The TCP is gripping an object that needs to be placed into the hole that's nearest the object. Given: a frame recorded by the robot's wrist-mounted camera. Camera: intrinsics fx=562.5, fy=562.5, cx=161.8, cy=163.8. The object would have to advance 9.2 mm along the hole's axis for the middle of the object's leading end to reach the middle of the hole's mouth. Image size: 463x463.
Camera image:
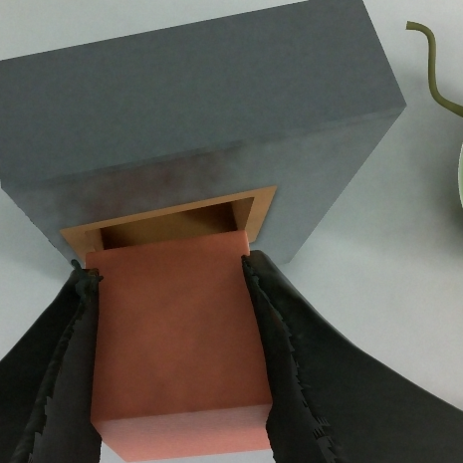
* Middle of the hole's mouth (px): (172,236)
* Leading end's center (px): (178,277)
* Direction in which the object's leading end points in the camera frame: [-0.04, -0.77, 0.63]
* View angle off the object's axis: 62°
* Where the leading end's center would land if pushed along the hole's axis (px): (170,240)
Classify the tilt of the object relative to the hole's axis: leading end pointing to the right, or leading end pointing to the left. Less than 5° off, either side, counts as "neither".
Right
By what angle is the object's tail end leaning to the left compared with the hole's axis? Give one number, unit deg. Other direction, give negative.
7
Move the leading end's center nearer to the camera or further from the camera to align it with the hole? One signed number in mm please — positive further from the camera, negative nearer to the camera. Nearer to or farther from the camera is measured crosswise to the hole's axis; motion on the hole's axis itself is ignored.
-2.6
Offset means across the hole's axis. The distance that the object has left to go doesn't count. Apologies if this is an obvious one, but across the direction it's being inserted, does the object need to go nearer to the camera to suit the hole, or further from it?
nearer
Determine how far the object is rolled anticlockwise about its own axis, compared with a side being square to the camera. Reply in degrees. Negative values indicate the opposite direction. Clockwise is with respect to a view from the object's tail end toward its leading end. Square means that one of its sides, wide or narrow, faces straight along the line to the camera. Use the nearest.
9
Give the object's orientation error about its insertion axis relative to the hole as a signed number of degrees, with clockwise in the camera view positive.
-7°
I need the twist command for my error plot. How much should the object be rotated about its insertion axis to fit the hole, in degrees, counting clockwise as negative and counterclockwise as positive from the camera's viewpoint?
-7°
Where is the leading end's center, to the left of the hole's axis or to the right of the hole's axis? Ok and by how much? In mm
Left, 0.4 mm
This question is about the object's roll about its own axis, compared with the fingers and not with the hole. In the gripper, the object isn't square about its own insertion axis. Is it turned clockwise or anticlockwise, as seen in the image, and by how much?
anticlockwise, 7°
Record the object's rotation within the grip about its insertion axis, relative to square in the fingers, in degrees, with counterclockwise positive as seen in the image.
+7°
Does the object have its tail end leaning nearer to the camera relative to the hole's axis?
Yes
